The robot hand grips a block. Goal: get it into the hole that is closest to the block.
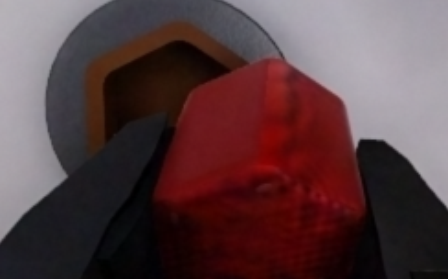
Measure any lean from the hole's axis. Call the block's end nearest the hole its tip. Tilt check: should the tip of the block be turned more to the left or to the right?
left
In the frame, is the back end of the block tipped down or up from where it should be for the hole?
down
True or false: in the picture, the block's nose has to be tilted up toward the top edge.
False
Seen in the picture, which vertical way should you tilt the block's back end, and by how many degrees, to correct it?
Up, 25.5°
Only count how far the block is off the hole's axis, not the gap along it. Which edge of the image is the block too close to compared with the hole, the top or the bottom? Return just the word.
bottom
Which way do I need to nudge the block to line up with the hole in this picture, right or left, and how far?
Left, 25 mm
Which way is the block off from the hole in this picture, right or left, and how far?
Right, 25 mm
